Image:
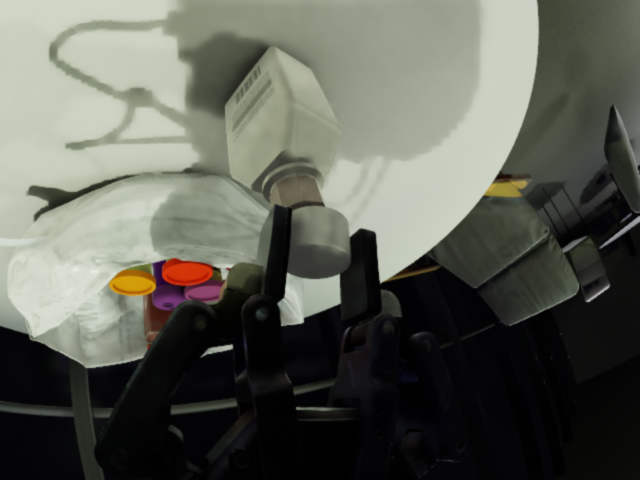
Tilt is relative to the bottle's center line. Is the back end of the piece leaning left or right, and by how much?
Left, 13.5°
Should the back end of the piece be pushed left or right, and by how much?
Right, 13.5°
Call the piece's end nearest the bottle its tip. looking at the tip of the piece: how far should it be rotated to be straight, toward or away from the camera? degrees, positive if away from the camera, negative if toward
-7.9°
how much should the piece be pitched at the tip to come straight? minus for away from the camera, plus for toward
+7.9°
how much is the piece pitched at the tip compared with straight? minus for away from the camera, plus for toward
-7.9°
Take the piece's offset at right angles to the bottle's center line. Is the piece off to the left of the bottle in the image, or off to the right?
It's off to the right.
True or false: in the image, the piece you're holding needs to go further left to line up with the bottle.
True
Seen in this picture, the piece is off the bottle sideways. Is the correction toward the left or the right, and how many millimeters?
Toward the left, 4 mm
